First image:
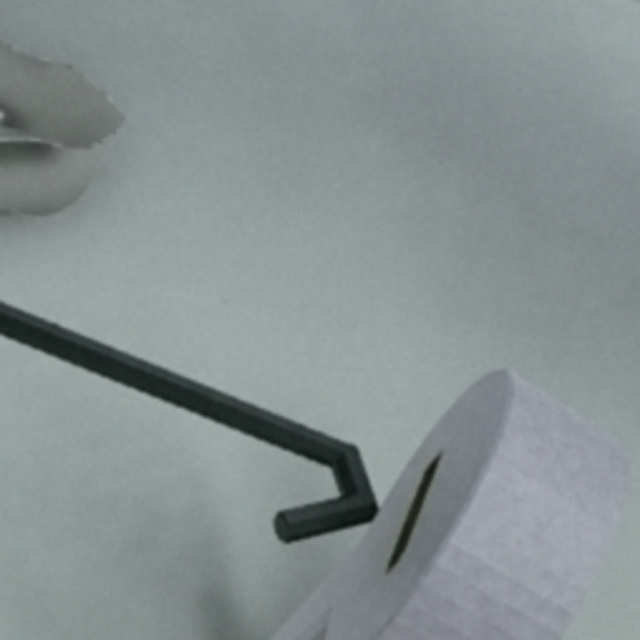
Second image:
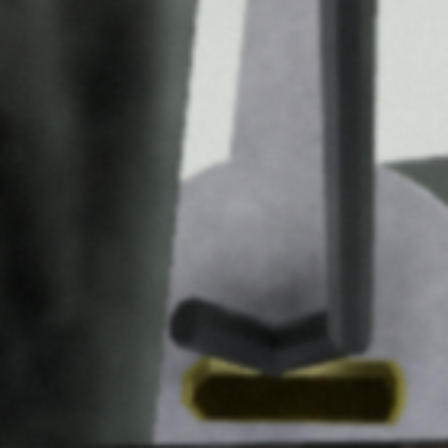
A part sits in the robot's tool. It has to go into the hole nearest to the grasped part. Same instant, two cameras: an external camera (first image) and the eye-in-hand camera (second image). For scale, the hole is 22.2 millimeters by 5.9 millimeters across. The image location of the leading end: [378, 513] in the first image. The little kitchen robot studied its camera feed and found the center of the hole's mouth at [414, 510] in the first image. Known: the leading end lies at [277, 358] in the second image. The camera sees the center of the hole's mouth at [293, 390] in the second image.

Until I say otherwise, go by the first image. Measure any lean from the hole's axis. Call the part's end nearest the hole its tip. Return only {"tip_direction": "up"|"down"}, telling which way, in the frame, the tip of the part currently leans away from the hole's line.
{"tip_direction": "up"}
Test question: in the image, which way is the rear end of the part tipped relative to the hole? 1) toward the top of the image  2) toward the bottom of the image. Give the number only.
2
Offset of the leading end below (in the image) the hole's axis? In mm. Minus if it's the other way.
3.1
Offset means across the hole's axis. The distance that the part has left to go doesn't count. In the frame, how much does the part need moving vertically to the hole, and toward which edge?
3.1 mm, toward the top edge
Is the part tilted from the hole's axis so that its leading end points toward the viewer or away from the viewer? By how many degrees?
Toward, 6 degrees
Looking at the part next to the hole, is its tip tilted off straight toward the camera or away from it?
Its tip is tilted off toward the camera.
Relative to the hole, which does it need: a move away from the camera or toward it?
toward
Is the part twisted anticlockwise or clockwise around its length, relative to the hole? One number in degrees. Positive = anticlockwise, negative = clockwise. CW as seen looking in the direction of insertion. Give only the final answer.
3
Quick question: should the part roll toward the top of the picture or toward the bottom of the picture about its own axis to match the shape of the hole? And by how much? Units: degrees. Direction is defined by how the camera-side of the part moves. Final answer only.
Down, 3 degrees
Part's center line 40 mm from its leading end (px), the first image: [118, 409]
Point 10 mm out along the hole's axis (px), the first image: [357, 477]
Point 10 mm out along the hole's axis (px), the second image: [295, 376]
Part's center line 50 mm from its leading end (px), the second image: [263, 168]
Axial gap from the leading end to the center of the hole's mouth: 4.4 mm
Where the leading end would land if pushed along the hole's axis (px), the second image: [276, 364]
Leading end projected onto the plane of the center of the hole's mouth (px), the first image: [403, 527]
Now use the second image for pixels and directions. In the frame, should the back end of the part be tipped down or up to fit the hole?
down
